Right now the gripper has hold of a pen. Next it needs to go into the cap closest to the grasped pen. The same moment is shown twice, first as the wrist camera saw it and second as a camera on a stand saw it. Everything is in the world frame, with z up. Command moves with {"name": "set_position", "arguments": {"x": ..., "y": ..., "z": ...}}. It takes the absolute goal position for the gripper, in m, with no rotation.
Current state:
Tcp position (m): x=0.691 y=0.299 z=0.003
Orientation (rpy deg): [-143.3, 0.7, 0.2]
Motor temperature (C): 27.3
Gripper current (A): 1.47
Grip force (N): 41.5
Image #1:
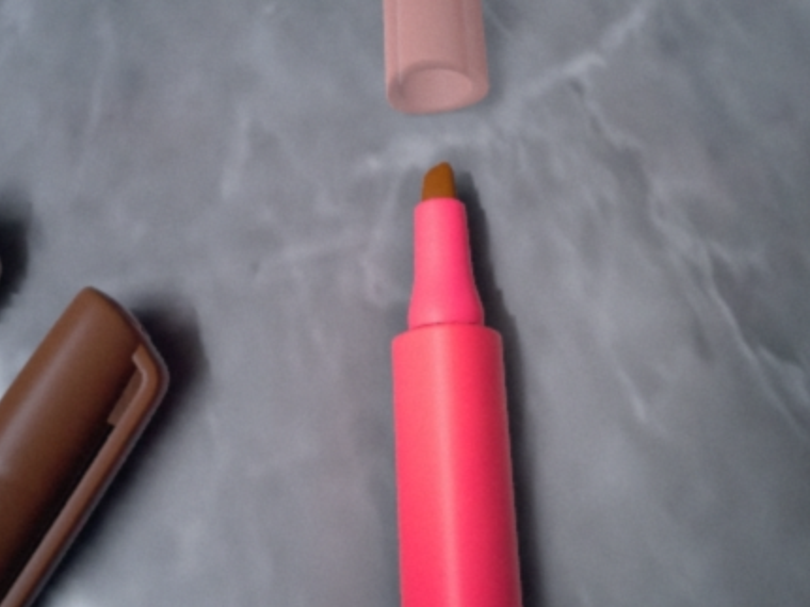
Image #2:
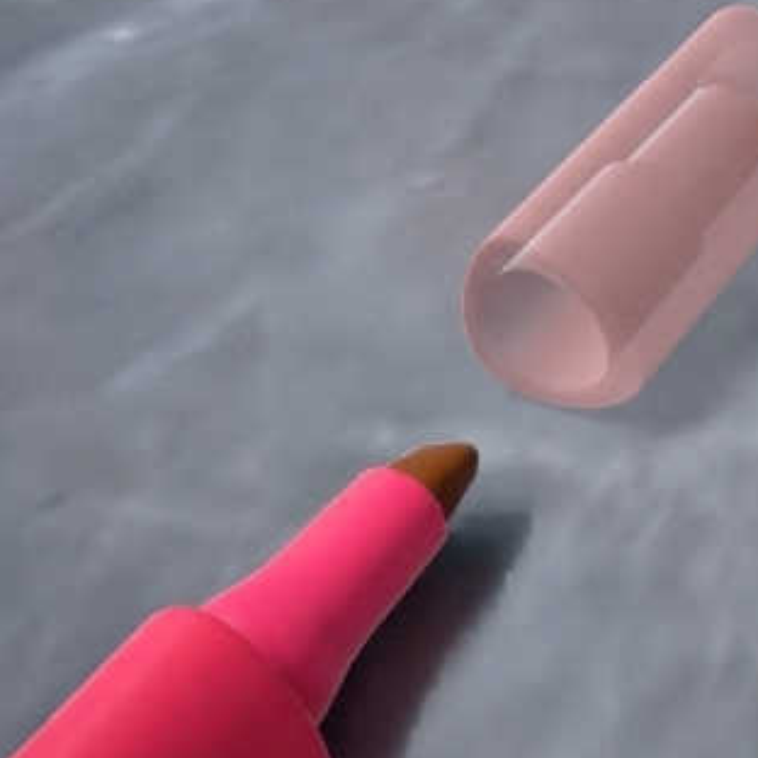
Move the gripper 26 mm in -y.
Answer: {"name": "set_position", "arguments": {"x": 0.691, "y": 0.273, "z": 0.003}}
